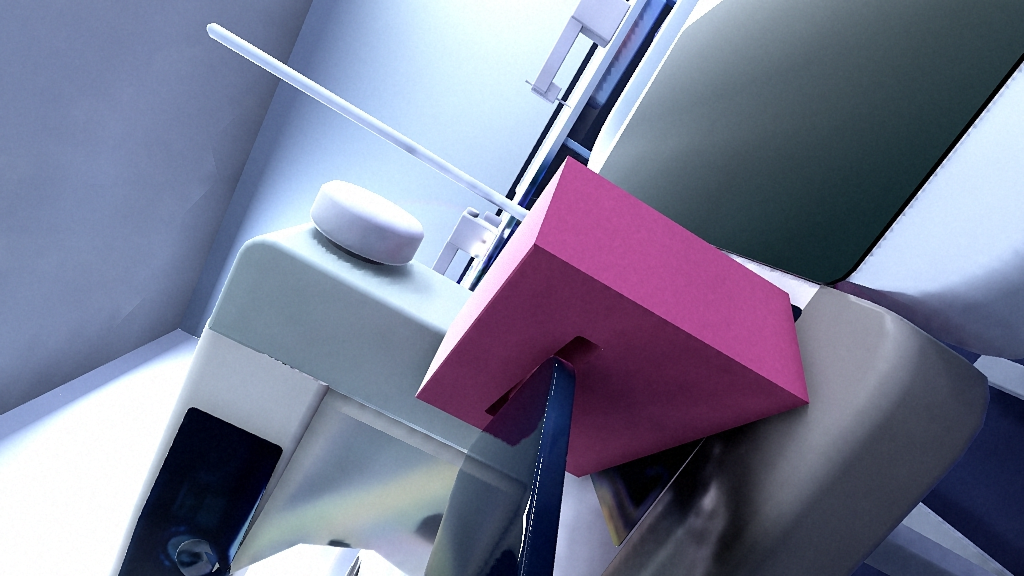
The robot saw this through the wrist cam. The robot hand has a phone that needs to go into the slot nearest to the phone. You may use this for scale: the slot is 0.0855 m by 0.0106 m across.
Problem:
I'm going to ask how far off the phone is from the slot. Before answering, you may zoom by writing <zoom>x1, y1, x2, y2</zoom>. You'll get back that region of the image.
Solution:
<zoom>390, 156, 810, 576</zoom>
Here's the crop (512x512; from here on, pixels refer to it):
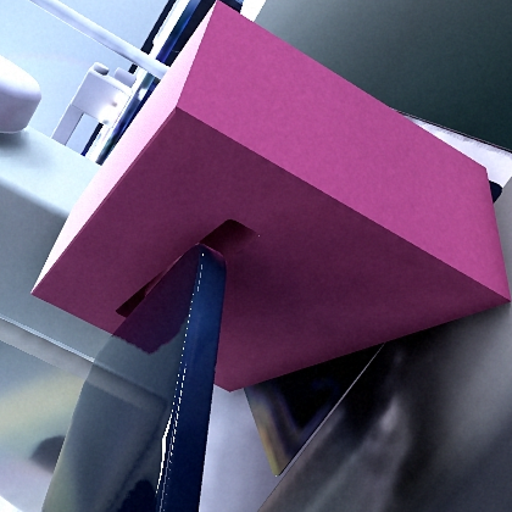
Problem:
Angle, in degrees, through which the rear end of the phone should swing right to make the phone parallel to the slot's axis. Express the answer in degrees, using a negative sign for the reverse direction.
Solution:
-3
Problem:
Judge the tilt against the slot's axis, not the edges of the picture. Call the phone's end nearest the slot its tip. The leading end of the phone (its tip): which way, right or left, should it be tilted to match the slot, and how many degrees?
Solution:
Right, 3°
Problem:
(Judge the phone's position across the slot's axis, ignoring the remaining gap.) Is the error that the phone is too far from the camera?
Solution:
Yes
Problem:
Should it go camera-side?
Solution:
Yes.
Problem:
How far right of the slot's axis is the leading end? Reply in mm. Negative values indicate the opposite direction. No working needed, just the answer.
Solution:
-4
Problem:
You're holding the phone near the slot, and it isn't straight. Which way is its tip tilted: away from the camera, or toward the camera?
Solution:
away
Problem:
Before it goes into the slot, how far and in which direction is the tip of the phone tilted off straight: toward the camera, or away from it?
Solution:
12° away from the camera
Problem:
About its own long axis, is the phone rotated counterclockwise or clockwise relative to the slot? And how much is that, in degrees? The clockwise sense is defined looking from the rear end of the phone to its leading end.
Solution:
1° counterclockwise
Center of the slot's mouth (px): (173, 280)
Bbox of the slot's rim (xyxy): [112, 217, 262, 322]
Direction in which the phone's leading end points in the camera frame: [0.20, -0.58, 0.79]
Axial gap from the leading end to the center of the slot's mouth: 9 mm
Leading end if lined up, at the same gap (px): (166, 305)
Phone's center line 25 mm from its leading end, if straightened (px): (127, 381)
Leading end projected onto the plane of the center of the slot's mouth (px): (159, 280)
